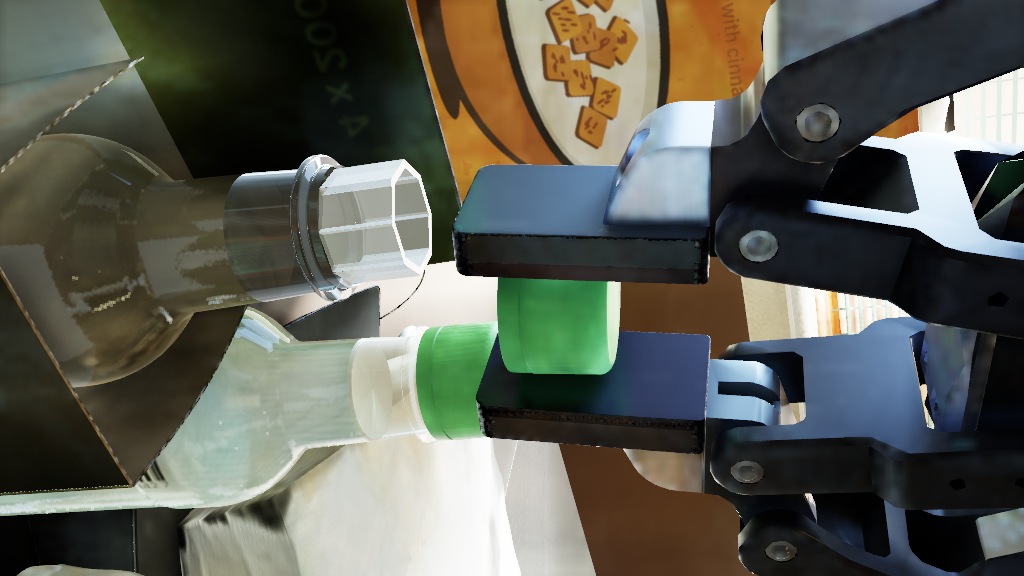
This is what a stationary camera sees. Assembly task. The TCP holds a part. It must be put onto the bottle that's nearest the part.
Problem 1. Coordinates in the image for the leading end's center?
[512, 295]
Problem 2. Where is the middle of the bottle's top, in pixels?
[413, 217]
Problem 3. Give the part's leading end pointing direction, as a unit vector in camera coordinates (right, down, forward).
[-0.98, -0.02, 0.20]
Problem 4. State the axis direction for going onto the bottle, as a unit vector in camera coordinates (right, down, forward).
[-0.96, 0.11, 0.26]
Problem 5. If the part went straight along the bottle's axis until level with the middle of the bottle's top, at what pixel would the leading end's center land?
[415, 306]
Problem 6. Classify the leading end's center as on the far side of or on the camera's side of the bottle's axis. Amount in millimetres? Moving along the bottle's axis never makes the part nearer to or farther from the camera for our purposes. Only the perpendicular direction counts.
camera's side, 4.3 mm
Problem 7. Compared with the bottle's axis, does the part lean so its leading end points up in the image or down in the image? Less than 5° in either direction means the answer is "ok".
up
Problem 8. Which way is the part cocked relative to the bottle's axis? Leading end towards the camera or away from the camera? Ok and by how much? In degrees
towards, 3.3°
